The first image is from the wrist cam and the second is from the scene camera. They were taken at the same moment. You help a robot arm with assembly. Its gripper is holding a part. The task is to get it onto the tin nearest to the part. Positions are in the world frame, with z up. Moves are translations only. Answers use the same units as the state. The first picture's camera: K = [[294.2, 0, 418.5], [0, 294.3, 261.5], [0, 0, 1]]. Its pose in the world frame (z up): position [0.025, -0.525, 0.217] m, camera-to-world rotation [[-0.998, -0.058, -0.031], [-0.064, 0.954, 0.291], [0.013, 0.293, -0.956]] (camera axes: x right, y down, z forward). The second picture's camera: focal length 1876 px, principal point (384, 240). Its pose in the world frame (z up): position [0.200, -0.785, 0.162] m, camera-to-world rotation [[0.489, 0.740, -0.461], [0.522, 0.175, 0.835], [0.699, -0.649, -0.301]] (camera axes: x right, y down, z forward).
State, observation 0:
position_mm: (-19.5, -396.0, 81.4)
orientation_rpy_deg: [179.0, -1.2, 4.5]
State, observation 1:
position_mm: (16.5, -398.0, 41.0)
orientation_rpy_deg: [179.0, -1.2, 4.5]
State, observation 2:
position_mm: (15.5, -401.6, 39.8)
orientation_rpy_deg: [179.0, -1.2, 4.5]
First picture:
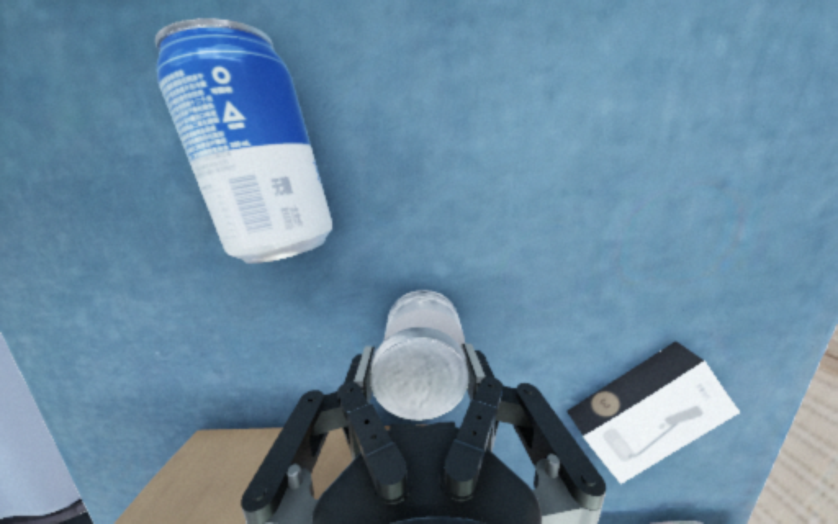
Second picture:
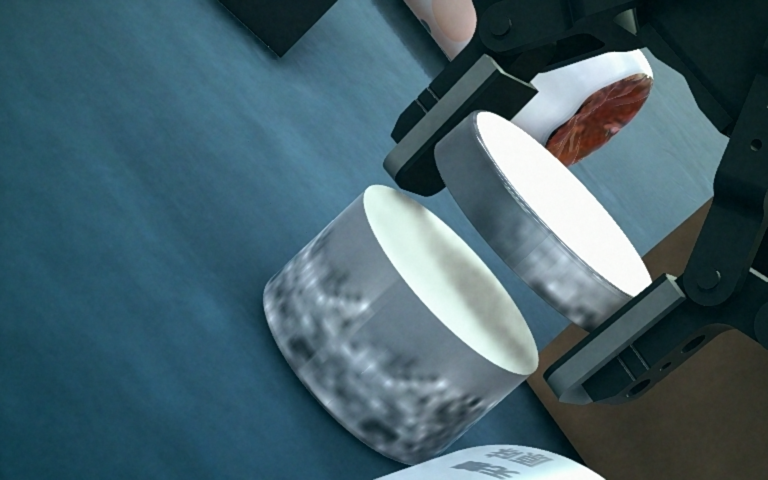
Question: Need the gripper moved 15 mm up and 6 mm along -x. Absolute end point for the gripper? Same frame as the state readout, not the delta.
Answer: (9.5, -401.6, 54.8)
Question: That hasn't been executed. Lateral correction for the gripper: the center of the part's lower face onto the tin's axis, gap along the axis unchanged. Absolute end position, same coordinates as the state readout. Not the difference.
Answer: (11.9, -405.7, 39.8)
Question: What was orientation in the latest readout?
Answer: [179.0, -1.2, 4.5]
